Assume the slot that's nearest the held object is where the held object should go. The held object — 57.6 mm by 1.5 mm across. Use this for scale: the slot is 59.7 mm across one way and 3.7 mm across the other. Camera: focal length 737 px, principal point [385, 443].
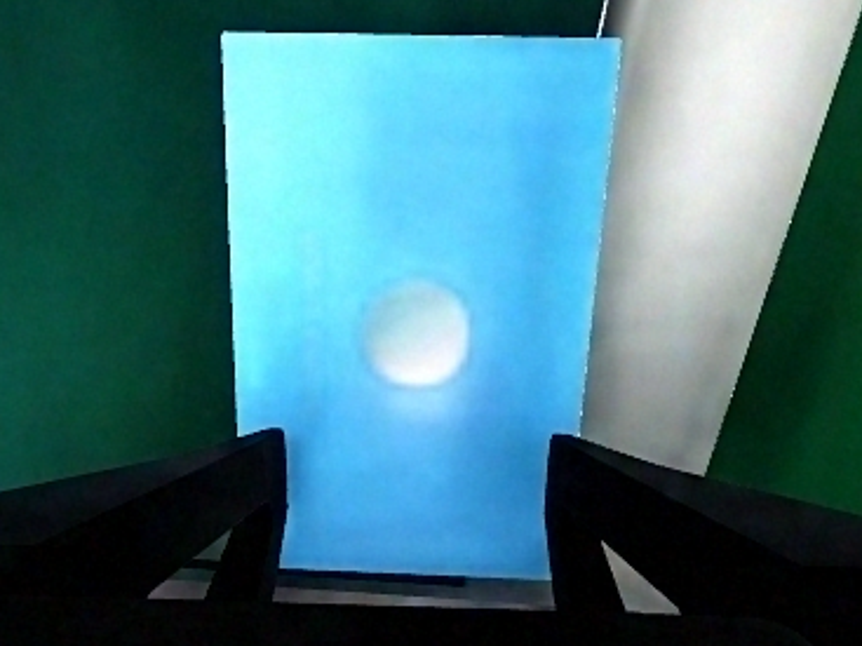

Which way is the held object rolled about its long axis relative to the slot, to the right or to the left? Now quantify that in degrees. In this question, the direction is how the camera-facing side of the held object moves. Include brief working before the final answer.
Across its leading end, its midline runs from [243, 565] to [562, 579]
Matched to the slot, that would run from [245, 560] to [564, 585]
So it's rolled about 4° to the right
Final answer: 4 degrees right
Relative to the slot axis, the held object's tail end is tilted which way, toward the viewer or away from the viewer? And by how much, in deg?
1 degree away
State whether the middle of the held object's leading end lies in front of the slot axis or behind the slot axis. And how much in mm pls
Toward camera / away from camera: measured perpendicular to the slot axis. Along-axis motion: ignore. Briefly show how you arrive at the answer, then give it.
Leading end at [401, 572], slot at [305, 571]
Gap along the axis ≈ 2.2 mm
Pushed straight in, it lands at [401, 583]
Its miss has a component of 13.8 px toward the viewer
Scale that way ≈ 2.72 px/mm
Offset = 13.8 / 2.72 = 5.1 mm
Final answer: 5.1 mm in front
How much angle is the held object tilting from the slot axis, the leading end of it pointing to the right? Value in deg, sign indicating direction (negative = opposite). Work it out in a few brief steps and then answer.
Leading end at [401, 572]
50 mm back along its center line: [411, 290]
If it were straight, that would be at [406, 291]
The difference has a component of 4.9 px to the right
At about 6.3 px/mm, that's 4.9 / 6.3 = 0.8 mm
Its tail end leans asin(0.8 / 50) = 1° that way, so its leading end points to the left
Final answer: -1
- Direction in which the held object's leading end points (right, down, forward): [-0.02, 0.95, 0.31]
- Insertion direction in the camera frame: [-0.01, 0.94, 0.33]
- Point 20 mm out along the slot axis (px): [302, 471]
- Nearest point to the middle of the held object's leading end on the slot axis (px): [304, 560]
